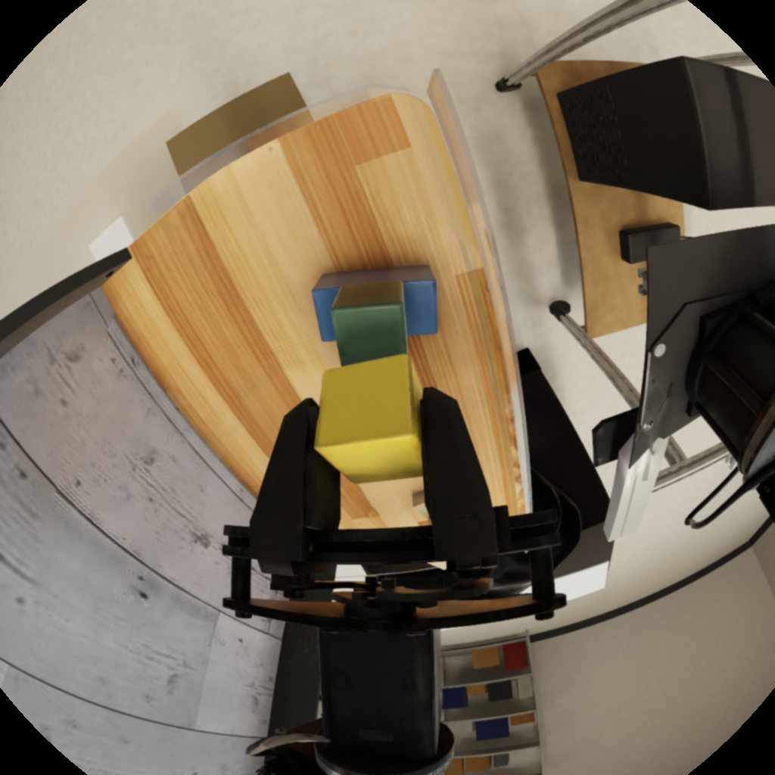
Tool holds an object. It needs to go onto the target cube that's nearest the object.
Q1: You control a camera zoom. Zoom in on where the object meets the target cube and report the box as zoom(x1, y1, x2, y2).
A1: zoom(230, 230, 510, 510)
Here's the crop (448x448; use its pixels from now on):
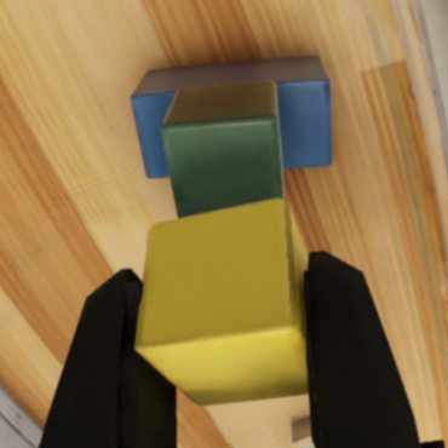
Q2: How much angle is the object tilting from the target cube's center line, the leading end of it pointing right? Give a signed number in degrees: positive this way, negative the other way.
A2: -4
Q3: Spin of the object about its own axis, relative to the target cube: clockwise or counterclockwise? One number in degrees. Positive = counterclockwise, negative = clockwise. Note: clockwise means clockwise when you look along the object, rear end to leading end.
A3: 11
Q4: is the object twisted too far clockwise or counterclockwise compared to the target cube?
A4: counterclockwise
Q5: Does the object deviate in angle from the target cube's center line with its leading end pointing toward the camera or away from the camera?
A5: toward
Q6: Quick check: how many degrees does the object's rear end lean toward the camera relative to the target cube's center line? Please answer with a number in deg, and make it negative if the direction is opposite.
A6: -18
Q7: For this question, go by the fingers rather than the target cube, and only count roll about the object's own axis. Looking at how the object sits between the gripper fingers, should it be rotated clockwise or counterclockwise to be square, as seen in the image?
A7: Clockwise
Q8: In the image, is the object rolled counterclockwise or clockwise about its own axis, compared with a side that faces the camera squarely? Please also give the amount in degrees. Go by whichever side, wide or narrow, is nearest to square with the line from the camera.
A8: counterclockwise, 18°
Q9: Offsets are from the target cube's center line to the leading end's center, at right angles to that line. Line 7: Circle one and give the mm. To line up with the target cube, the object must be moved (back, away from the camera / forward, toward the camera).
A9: Forward, toward the camera, 4 mm
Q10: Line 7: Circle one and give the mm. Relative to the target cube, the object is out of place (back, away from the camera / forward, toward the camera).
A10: Back, away from the camera, 4 mm
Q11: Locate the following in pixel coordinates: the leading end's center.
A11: (237, 251)
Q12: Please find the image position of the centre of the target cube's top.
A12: (224, 176)
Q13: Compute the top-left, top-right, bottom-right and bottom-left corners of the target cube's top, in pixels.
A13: (158, 127), (276, 116), (285, 221), (178, 229)
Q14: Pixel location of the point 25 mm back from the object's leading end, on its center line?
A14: (236, 356)
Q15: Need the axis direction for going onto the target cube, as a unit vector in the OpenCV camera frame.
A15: [0.02, -0.59, 0.81]
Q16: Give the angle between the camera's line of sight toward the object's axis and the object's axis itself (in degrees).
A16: 54°
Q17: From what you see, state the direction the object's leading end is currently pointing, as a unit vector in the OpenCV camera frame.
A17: [-0.01, -0.81, 0.59]
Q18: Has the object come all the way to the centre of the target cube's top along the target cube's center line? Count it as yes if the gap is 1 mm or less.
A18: no
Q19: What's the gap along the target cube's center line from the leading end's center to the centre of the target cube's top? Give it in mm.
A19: 27 mm
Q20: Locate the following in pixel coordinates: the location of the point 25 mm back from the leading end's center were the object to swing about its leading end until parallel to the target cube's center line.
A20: (231, 332)
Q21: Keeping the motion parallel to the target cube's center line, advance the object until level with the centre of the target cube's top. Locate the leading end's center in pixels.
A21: (241, 190)
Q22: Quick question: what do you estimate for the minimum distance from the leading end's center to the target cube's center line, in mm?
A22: 6 mm
